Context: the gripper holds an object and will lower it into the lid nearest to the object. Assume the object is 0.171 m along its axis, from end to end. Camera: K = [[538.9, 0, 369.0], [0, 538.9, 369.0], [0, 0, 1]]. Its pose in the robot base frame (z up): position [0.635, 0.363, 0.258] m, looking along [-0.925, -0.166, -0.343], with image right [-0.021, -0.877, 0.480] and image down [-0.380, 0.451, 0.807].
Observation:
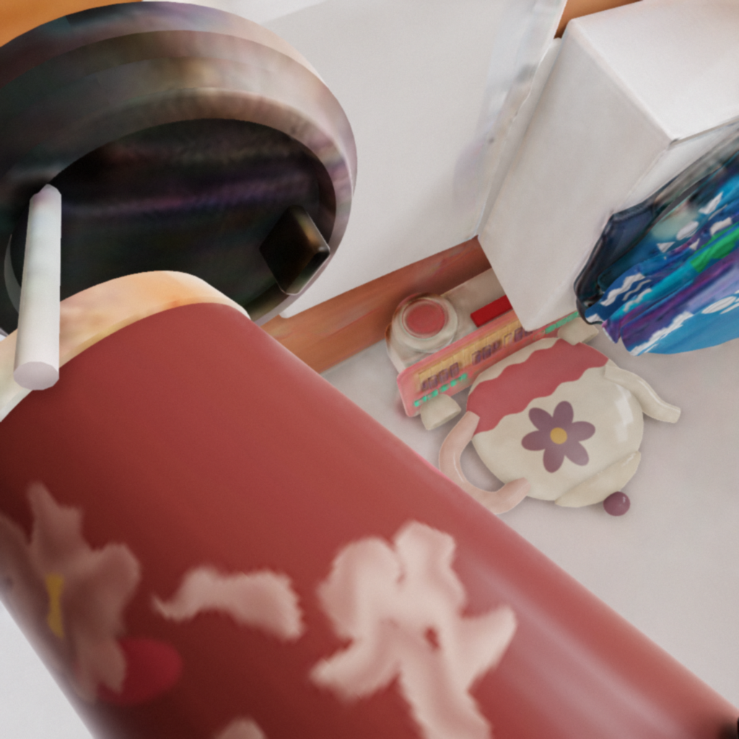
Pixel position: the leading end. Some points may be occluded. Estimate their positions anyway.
(98,394)
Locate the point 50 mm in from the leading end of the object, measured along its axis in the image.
(267,570)
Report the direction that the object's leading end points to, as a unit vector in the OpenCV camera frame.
[-0.73, -0.65, 0.21]
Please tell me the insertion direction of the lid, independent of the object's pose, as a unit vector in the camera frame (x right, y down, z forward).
[-0.48, -0.81, 0.34]
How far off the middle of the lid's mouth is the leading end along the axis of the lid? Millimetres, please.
18.5 mm
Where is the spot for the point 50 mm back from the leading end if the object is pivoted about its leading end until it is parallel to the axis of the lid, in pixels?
(187,631)
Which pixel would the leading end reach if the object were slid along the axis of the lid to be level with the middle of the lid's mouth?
(72,324)
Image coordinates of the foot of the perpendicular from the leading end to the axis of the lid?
(225,326)
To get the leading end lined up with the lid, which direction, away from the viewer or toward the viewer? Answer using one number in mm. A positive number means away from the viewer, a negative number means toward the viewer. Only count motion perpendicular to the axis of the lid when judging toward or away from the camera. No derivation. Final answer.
-7.8
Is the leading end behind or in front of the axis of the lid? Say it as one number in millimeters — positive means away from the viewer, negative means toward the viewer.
7.8
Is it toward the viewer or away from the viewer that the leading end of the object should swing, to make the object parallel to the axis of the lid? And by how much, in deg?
away, 1°
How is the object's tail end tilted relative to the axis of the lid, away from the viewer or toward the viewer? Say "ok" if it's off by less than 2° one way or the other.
ok
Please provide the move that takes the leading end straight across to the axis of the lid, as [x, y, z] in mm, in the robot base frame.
[2.7, -29.3, 0.0]
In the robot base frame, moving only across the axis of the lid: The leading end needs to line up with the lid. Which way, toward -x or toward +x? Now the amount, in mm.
+x, 2.7 mm
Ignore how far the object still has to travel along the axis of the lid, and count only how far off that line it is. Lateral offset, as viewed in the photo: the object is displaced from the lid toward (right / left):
Left
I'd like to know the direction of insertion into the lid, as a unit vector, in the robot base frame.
[0.00, 0.00, -1.00]
